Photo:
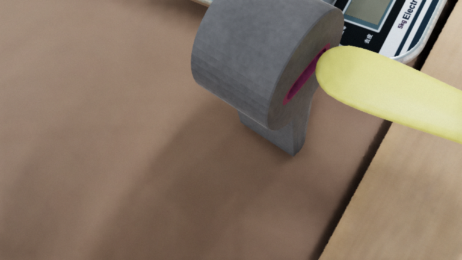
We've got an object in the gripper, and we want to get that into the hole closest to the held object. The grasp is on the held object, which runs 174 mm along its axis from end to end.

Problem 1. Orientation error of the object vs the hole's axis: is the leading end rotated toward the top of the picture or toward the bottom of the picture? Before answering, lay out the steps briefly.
Leading end at (317, 60)
50 mm back along its center line: (457, 117)
If it were straight, that would be at (452, 133)
The difference has a component of 18.5 px toward the top of the picture
At about 3.21 px/mm, that's 18.5 / 3.21 = 5.8 mm
Its rear end leans asin(5.8 / 50) = 7° that way, so its leading end points toward the bottom of the picture
So: down

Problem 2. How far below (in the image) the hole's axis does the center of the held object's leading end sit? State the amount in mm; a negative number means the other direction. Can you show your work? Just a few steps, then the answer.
Leading end at (317, 60), hole at (307, 73)
Gap along the axis ≈ 3.1 mm
Pushed straight in, it lands at (310, 57)
Its miss has a component of 16.3 px toward the top of the picture
Scale that way ≈ 2.78 px/mm
Offset = 16.3 / 2.78 = 5.9 mm
So: -5.9

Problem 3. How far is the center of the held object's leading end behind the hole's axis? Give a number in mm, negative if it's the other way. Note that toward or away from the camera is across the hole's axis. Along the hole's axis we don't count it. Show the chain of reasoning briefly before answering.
Leading end at (317, 60), hole at (307, 73)
Gap along the axis ≈ 3.1 mm
Pushed straight in, it lands at (310, 57)
Its miss has a component of 5.2 px toward the viewer
Scale that way ≈ 0.78 px/mm
Offset = 5.2 / 0.78 = 6.7 mm
So: -6.7

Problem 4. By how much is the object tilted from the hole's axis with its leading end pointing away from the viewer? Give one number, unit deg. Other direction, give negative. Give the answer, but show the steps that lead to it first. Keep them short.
If it were straight, the object would be seen about 74° from end-on
It's seen about 85° from end-on
Its rear end leans 85 - 74 = 11° away from the viewer, so its leading end points toward the viewer
So: -11
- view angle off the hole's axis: 74 deg
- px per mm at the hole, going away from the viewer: 0.7
